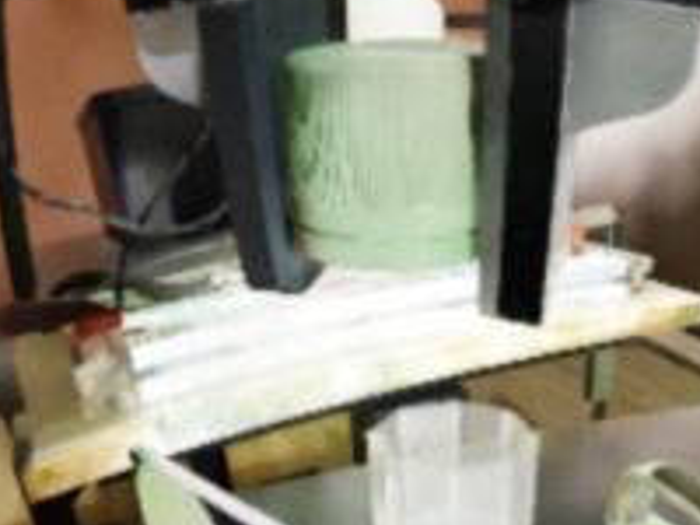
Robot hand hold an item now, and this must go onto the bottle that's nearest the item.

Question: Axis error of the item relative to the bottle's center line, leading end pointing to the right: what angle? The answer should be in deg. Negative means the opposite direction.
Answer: -1
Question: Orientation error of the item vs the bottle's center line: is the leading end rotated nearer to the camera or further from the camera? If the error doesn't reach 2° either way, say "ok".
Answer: Further
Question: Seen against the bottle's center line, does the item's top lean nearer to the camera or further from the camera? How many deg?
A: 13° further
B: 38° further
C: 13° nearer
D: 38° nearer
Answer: C
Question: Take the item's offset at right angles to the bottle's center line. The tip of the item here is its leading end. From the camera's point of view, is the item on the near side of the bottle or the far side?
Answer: The far side.
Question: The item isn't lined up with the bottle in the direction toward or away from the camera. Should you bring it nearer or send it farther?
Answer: Nearer
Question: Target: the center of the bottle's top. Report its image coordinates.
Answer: [451, 433]
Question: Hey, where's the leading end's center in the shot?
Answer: [400, 232]
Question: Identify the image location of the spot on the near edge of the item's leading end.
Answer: [396, 274]
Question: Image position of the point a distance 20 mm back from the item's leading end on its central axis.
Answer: [399, 70]
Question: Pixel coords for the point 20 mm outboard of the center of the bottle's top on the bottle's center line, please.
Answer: [450, 270]
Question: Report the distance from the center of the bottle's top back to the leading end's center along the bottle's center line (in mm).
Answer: 23.2 mm
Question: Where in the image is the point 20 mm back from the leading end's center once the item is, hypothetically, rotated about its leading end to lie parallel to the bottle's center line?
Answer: [396, 69]
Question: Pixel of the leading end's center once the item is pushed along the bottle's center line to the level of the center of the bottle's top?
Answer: [406, 405]
